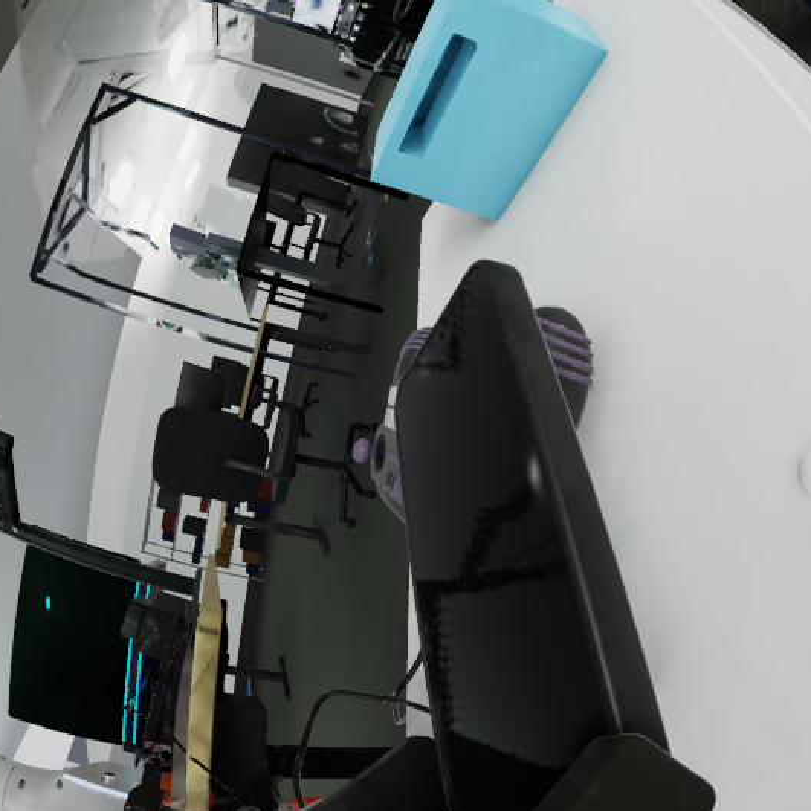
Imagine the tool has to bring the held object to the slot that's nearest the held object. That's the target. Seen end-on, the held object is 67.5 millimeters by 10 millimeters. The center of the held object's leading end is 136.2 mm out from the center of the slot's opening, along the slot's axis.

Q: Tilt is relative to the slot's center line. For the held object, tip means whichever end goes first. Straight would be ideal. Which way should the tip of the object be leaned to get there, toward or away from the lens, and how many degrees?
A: Toward the lens, 4°

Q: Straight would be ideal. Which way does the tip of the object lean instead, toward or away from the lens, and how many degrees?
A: Away from the lens, 4°

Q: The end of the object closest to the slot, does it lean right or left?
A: It leans left.

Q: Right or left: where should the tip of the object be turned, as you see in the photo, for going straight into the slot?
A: right

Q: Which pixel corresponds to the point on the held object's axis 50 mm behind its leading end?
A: (476, 496)

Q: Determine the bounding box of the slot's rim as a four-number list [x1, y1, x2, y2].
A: [397, 32, 480, 159]

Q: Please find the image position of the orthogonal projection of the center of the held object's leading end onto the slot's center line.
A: (444, 332)
